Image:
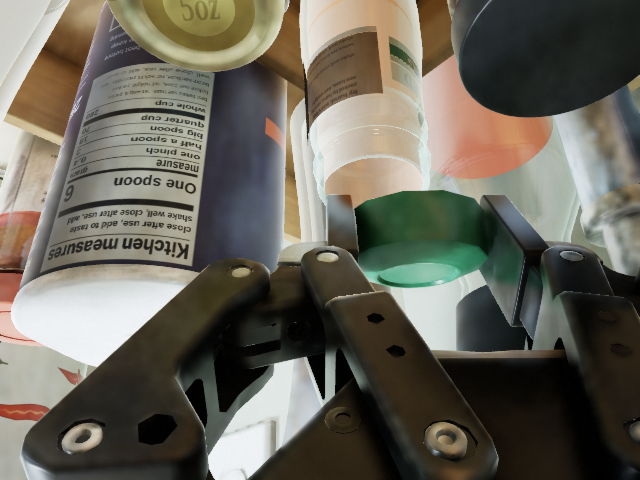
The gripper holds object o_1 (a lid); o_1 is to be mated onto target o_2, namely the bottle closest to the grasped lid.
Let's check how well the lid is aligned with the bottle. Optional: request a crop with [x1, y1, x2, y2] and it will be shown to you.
[290, 50, 610, 370]
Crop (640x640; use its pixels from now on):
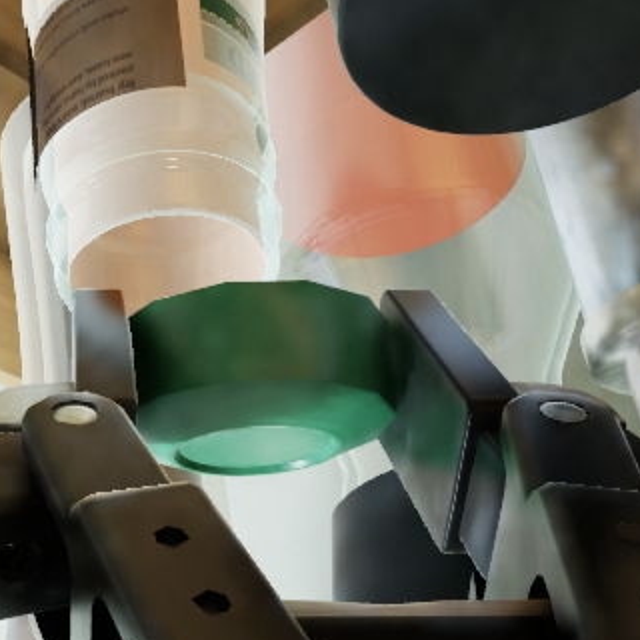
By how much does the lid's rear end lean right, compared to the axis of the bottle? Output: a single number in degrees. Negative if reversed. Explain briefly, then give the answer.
Leading end at (245, 339)
10 mm back along its center line: (250, 403)
If it were straight, that would be at (252, 398)
The difference has a component of 2.1 px left
At about 7.03 px/mm, that's 2.1 / 7.03 = 0.3 mm
Its rear end leans asin(0.3 / 10) = 2° that way, so its leading end points right
=> -2
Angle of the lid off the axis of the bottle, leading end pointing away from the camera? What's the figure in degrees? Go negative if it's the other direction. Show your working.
If it were straight, the lid would be seen about 58° from end-on
It's seen about 67° from end-on
Its rear end leans 67 - 58 = 9° away from the camera, so its leading end points towards the camera
=> -9
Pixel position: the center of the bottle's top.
(167, 279)
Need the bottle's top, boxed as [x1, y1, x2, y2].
[56, 208, 280, 339]
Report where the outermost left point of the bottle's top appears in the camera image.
(55, 292)
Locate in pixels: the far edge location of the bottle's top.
(176, 339)
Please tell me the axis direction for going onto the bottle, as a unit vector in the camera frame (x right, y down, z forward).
[-0.02, -0.86, 0.51]
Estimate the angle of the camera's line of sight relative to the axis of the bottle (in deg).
54°
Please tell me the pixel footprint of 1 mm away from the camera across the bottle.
3.8
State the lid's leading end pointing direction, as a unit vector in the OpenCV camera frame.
[-0.02, -0.93, 0.36]
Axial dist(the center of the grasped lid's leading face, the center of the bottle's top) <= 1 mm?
No
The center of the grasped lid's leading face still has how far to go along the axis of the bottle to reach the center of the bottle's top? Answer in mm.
12.5 mm
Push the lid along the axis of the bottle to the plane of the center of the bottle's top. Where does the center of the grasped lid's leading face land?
(236, 271)
